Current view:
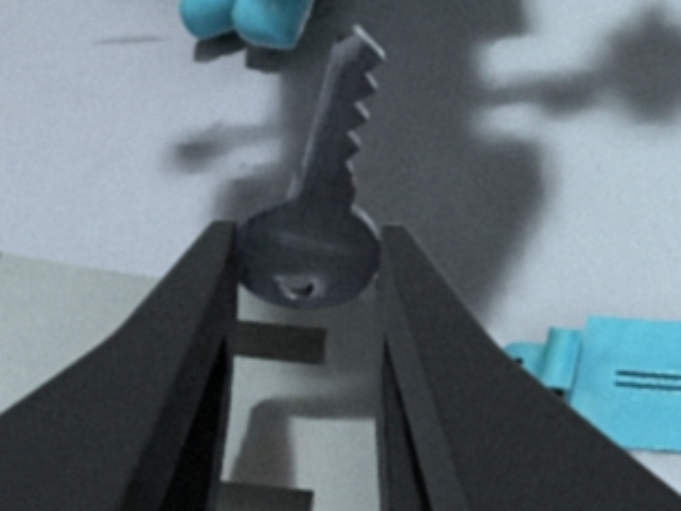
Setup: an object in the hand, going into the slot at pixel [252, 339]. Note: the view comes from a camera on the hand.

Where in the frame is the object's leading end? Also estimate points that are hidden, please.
[291, 304]

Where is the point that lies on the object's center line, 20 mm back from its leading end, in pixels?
[321, 189]

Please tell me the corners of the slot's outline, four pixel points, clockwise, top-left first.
[183, 312], [327, 328], [324, 365], [176, 348]

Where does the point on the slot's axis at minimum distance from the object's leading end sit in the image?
[259, 241]

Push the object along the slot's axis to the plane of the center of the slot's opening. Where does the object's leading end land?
[278, 394]

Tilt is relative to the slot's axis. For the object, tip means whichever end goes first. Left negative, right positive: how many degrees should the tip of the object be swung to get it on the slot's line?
6°

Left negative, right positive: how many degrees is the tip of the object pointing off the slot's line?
-6°

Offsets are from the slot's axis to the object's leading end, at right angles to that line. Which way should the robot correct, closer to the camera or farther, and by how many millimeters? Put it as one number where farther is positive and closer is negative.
+10.0 mm

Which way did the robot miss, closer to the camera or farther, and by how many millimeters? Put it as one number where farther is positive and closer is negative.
-10.0 mm

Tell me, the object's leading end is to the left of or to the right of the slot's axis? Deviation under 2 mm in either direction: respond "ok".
right

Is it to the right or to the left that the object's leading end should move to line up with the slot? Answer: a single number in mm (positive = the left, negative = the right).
5.2

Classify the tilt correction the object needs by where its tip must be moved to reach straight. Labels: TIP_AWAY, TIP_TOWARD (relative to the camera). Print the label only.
TIP_AWAY

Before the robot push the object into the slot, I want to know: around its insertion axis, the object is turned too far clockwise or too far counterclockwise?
Too far counterclockwise

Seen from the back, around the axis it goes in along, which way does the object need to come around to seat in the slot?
Clockwise

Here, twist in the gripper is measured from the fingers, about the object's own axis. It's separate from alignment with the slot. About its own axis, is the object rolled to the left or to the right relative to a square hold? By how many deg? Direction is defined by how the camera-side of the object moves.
1° right
